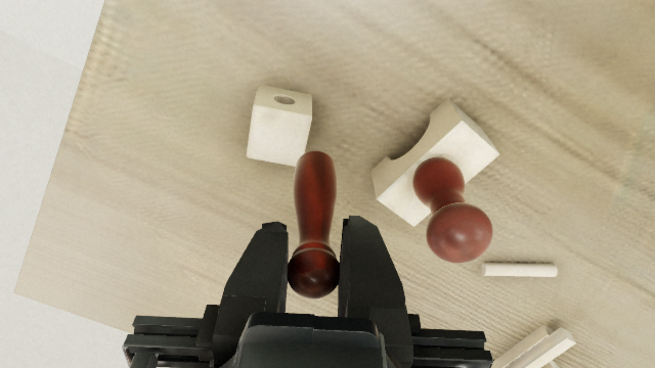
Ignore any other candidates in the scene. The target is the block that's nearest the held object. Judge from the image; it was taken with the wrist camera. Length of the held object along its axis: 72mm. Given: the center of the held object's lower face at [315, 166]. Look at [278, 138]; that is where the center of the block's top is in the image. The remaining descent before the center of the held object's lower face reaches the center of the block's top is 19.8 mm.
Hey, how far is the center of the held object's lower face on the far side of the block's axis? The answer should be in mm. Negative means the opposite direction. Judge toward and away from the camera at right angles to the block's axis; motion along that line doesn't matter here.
2.0
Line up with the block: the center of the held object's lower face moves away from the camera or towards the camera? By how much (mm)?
towards, 2.0 mm
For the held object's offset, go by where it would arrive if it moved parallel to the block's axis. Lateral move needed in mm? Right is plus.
-19.0 mm
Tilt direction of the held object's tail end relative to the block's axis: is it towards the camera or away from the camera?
away
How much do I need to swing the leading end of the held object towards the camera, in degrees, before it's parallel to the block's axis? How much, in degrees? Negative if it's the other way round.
-5
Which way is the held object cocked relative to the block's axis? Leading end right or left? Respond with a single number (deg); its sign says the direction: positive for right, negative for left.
-1
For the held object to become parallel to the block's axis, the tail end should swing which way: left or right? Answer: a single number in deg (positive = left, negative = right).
1
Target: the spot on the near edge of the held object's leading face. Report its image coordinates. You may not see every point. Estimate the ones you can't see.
[317, 150]
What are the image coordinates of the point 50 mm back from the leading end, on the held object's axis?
[314, 244]
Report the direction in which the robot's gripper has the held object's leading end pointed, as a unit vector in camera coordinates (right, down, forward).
[-0.01, -0.61, 0.79]
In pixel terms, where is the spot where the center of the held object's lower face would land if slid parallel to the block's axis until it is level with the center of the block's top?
[316, 146]
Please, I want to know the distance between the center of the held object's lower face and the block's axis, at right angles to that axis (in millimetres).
19.1 mm
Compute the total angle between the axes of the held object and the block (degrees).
5°
